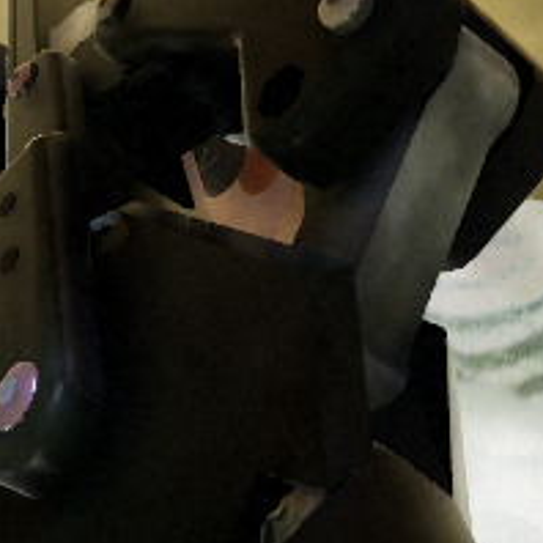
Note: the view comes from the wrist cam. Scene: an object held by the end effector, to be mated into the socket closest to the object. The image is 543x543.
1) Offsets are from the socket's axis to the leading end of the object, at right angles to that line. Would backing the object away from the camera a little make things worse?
Yes
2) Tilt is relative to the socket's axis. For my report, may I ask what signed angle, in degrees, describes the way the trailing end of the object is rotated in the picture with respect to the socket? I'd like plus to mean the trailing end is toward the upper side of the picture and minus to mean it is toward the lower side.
+11.4°
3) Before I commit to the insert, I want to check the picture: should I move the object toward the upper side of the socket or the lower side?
Move it toward the upper side in the picture.
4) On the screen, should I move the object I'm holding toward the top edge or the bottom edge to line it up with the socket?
top
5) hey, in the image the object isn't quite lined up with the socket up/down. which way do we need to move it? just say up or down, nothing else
up
